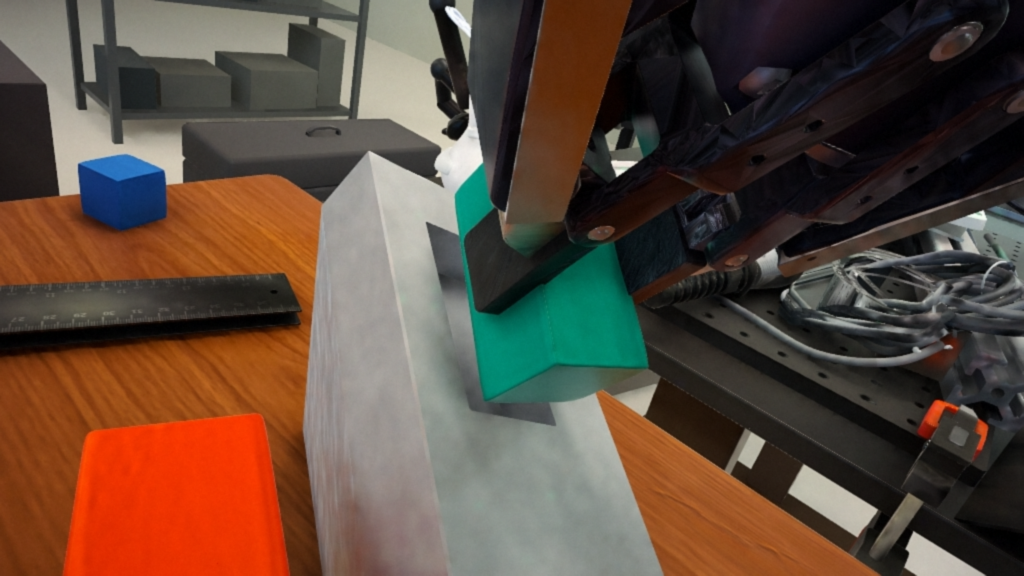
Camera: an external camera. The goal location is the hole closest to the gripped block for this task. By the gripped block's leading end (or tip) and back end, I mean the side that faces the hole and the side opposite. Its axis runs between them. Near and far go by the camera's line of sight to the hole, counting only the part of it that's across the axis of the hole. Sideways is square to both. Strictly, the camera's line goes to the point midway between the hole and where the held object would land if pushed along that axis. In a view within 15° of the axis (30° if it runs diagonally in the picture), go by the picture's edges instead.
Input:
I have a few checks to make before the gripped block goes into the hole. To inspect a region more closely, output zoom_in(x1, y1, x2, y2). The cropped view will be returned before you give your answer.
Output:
zoom_in(270, 156, 690, 576)
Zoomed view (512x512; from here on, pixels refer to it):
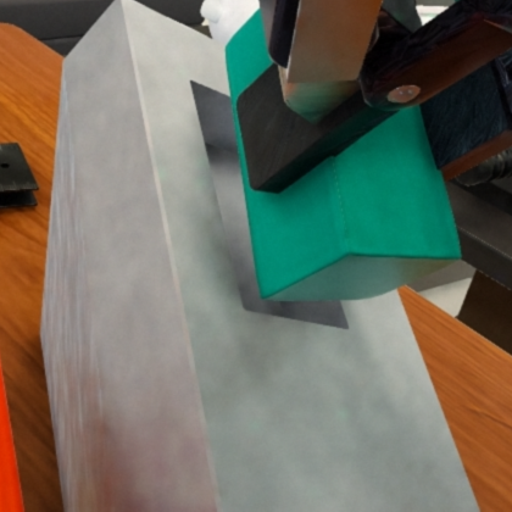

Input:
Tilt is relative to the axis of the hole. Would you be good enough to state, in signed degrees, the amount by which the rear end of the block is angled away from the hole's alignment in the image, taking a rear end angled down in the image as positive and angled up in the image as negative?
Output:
+2.3°

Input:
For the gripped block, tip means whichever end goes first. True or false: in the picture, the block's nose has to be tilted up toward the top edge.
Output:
False

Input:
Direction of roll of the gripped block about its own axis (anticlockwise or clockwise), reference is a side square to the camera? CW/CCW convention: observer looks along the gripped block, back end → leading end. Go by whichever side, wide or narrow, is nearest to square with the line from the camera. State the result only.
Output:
Clockwise

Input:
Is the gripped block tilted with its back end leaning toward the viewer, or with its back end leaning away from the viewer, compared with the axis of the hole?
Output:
Toward

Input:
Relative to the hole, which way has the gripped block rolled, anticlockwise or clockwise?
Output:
Anticlockwise

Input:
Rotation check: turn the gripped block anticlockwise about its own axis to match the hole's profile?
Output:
No

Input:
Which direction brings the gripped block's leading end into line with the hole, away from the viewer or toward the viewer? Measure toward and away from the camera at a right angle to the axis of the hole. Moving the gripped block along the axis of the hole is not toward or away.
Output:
Away

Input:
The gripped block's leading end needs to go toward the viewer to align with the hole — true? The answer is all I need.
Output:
No
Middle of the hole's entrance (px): (265, 198)
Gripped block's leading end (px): (293, 170)
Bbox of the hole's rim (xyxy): [187, 78, 349, 329]
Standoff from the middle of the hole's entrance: 12.2 mm
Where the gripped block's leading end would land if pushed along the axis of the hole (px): (257, 200)
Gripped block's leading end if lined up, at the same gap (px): (301, 169)
